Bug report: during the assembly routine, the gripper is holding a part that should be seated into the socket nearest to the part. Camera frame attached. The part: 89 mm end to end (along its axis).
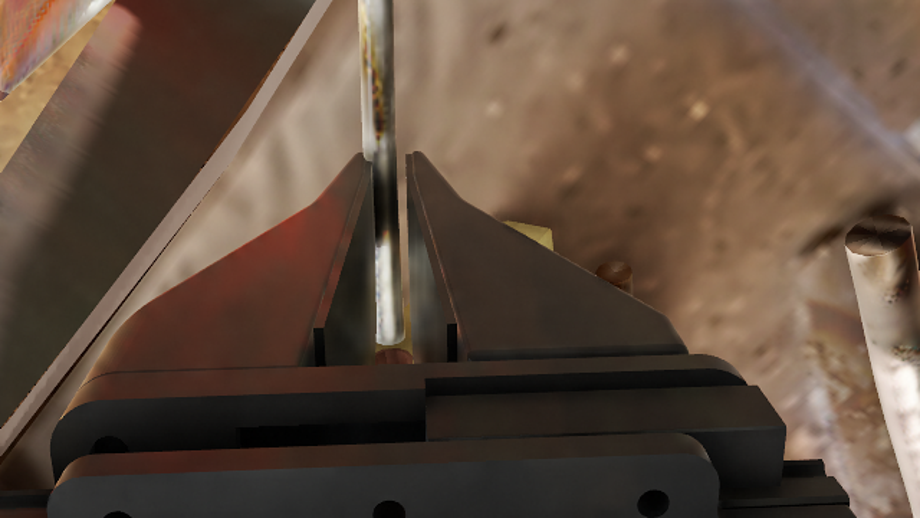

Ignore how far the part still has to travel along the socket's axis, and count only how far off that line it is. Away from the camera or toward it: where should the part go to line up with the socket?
Toward it
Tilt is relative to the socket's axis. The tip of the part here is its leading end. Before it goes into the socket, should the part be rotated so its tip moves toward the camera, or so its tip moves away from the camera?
It should be rotated so its tip moves away from the camera.
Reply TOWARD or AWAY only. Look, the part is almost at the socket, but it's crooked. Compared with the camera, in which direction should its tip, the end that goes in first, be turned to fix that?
AWAY
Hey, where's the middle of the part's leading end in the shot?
(388, 336)
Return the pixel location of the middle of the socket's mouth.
(390, 361)
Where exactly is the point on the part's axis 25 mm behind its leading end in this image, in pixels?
(383, 204)
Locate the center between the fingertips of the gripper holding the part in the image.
(392, 190)
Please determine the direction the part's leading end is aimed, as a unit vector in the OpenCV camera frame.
[0.00, 0.87, 0.49]
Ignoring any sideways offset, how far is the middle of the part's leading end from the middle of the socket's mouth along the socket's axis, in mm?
1.4 mm
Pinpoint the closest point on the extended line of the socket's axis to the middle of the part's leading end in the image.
(388, 354)
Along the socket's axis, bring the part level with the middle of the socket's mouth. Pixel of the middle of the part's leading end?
(389, 342)
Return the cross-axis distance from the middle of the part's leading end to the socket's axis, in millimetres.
5.1
